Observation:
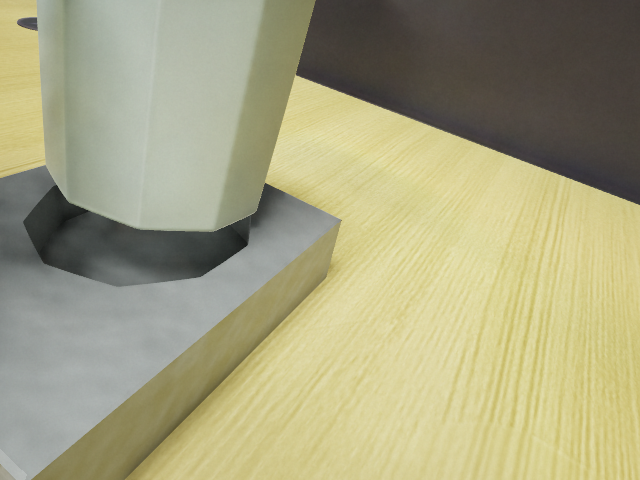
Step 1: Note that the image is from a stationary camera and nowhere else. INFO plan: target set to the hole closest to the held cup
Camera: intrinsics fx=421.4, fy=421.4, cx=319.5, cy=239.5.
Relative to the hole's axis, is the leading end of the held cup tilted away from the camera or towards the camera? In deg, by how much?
1 degree towards

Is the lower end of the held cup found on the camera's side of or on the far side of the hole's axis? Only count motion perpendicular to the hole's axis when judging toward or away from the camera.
Far side

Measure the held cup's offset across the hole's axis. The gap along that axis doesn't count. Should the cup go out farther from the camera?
No

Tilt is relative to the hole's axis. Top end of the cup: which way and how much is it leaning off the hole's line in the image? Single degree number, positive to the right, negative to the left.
7°

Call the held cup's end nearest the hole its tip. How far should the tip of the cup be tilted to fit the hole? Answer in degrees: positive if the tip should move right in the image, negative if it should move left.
+7°
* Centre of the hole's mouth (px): [148, 214]
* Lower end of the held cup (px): [163, 177]
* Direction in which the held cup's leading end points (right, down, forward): [-0.30, 0.81, 0.51]
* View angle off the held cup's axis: 63 degrees
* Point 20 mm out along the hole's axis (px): [146, 171]
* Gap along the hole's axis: 13 mm
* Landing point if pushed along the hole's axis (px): [164, 204]
